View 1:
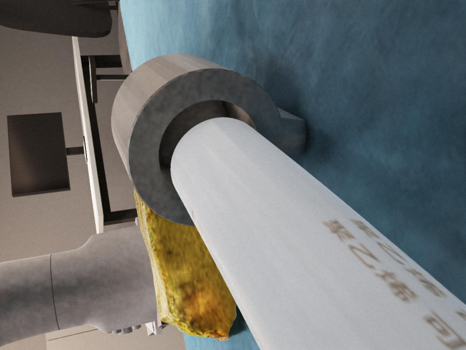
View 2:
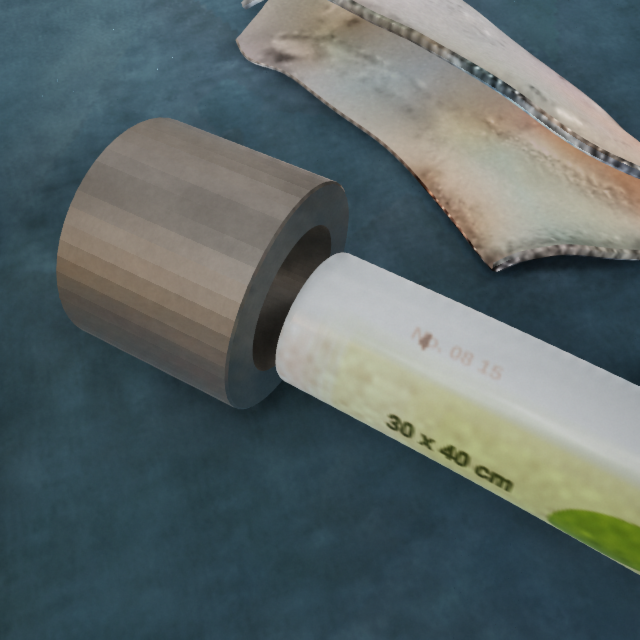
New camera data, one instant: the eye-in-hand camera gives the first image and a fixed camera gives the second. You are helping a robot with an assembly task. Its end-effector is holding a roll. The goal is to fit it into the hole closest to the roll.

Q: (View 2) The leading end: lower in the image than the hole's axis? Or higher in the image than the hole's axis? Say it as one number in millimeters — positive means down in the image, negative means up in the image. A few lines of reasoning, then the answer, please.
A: Leading end at (311, 314), hole at (294, 299)
Gap along the axis ≈ 6.4 mm
Pushed straight in, it lands at (290, 305)
Its miss has a component of 7.3 px down in the image
Scale that way ≈ 3.64 px/mm
Offset = 7.3 / 3.64 = 2.0 mm
=> 2.0
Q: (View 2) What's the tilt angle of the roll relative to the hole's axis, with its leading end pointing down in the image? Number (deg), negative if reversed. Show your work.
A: Leading end at (311, 314)
50 mm back along its center line: (481, 401)
If it were straight, that would be at (485, 393)
The difference has a component of 8.6 px down in the image
At about 3.99 px/mm, that's 8.6 / 3.99 = 2.2 mm
Its rear end leans asin(2.2 / 50) = 3° that way, so its leading end points up in the image
=> -3
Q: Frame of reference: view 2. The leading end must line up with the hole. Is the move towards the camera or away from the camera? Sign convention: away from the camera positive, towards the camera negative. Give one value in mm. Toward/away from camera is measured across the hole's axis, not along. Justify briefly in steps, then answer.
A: View 2: leading end at (311, 314), hole at (294, 299)
View 1: leading end at (217, 162), hole at (211, 153)
Let g be the gap along the axis, d the offset away from view 2's camera, and s the offset downward in view 2
s ≈ 2.0 mm
In view 2 it looks 6.0 mm out along the axis: 0.95 g + 0.31 d = 6.0
In view 1 it looks 1.0 mm across the axis (down is positive): -0.96 d + 0.27 s = 1.0
Solving: g = 6.5 mm, d = -0.5 mm
=> 0.5
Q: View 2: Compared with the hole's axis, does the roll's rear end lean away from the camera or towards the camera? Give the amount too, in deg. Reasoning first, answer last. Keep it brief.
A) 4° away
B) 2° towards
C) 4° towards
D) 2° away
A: If it were straight, the roll would be seen about 74° from end-on
It's seen about 72° from end-on
Its rear end leans 74 - 72 = 2° towards the camera, so its leading end points away from the camera
=> B
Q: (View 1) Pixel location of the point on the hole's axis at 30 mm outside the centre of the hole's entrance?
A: (238, 180)
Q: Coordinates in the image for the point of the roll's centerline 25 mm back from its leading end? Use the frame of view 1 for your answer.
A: (239, 190)
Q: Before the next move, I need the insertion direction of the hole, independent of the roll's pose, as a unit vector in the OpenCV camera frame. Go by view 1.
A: [-0.36, -0.36, 0.86]
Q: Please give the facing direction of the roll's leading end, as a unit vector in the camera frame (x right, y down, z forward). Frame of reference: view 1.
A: [-0.34, -0.41, 0.84]
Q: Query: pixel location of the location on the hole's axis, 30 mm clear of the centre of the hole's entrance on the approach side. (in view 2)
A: (393, 343)
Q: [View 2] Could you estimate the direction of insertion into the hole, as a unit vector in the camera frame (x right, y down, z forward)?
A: [-0.88, -0.40, 0.26]
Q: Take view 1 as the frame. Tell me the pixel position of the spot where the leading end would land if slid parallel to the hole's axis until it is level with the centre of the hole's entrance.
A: (212, 157)
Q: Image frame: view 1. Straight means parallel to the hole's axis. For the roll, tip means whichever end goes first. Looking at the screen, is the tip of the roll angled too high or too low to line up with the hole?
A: Too high
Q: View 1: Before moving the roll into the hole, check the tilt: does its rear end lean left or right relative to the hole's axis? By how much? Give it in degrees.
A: left, 1°
